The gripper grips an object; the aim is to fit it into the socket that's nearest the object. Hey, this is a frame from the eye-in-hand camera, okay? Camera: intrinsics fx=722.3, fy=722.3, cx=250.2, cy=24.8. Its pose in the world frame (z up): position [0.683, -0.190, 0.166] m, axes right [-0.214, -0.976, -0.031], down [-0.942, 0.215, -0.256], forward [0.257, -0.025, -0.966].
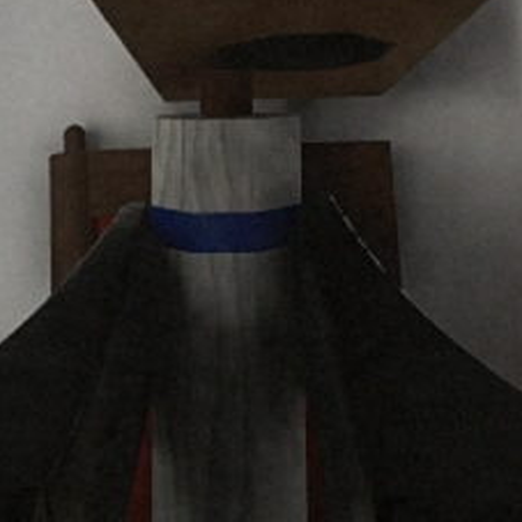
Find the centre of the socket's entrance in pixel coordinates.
(305, 54)
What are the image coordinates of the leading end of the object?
(226, 67)
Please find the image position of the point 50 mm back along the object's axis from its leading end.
(229, 372)
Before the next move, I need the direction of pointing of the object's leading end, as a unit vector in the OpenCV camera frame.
[-0.01, -1.00, 0.08]
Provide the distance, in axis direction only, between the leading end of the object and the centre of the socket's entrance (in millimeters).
1.5 mm
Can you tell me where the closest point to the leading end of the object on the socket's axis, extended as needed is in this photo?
(305, 62)
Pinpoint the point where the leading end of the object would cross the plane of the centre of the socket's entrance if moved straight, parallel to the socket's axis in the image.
(225, 59)
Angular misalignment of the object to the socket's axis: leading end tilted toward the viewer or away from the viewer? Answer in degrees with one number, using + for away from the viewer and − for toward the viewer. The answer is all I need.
-10
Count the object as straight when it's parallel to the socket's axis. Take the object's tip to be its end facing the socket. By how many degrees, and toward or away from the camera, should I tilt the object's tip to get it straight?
10 degrees, away from the camera.
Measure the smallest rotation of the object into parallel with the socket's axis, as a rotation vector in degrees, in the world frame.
[2, 10, 1]
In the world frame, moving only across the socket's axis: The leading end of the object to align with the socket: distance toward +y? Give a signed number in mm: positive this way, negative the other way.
-13.2
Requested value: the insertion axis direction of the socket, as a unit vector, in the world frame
[0.98, -0.19, 0.00]
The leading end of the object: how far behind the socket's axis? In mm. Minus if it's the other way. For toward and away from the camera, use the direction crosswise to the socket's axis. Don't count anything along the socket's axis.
1.8
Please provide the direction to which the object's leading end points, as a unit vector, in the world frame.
[0.96, -0.20, 0.18]
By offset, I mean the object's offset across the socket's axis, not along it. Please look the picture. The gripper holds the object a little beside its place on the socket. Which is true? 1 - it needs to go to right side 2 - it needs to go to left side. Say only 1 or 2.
1
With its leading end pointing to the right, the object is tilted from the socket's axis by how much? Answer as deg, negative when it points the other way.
1
